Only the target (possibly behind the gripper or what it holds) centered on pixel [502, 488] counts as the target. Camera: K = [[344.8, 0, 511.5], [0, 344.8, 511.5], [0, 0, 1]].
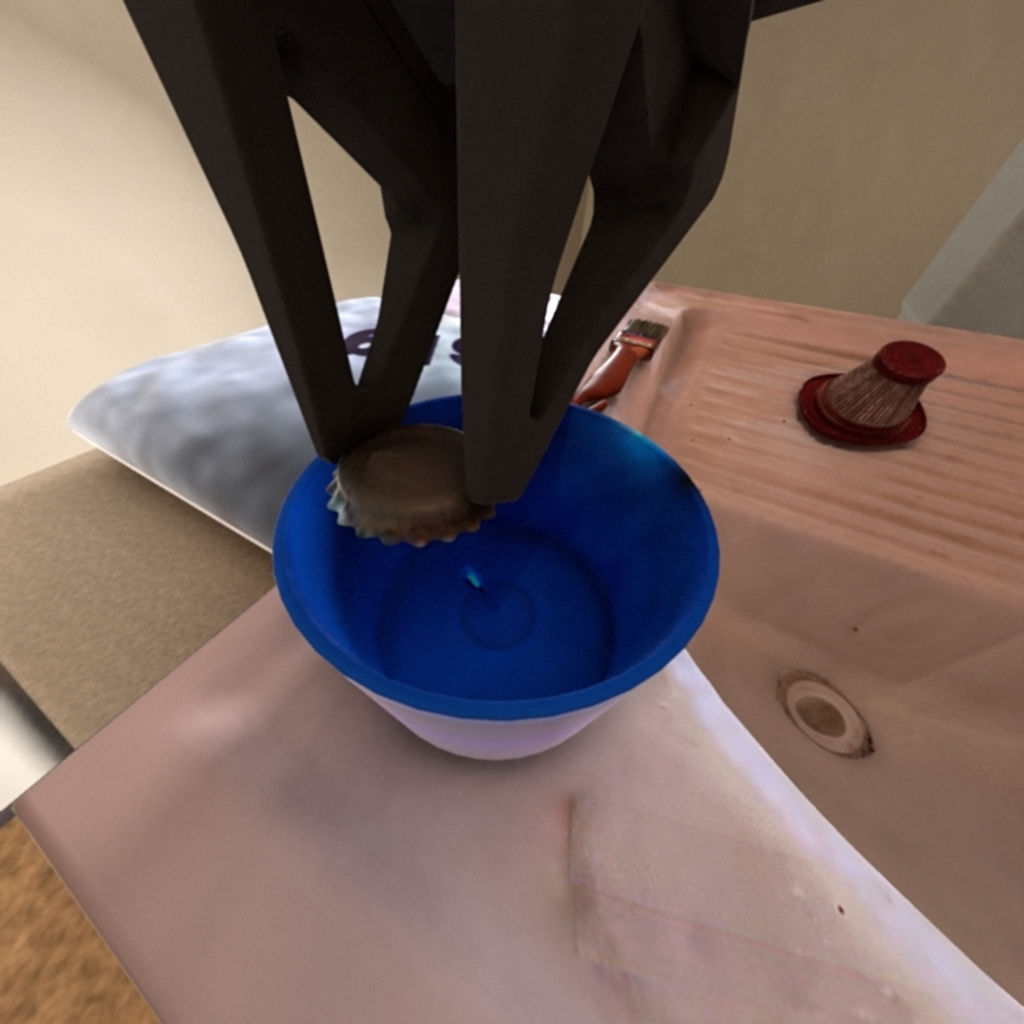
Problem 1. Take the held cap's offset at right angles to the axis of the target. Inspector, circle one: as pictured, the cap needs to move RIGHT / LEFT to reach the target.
Right

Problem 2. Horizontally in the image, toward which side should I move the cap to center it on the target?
The right.

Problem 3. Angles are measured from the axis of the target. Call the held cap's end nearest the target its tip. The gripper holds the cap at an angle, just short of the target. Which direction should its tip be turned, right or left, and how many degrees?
Right, 4 degrees

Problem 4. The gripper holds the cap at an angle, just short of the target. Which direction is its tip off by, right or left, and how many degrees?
Left, 4 degrees

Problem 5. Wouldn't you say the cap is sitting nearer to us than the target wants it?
Yes

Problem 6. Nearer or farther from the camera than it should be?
nearer

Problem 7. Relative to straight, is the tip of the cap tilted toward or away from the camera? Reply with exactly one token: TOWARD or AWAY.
TOWARD

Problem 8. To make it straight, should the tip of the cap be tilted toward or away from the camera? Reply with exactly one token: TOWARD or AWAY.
AWAY
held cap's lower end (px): [420, 482]
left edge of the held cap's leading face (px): [327, 483]
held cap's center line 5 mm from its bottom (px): [418, 461]
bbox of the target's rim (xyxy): [288, 396, 707, 700]
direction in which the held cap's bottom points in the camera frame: [-0.10, 0.73, 0.67]
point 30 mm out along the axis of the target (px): [506, 357]
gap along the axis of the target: 9 mm
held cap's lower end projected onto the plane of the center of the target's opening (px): [426, 513]
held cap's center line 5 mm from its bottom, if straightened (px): [416, 462]
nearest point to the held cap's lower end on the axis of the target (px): [503, 458]
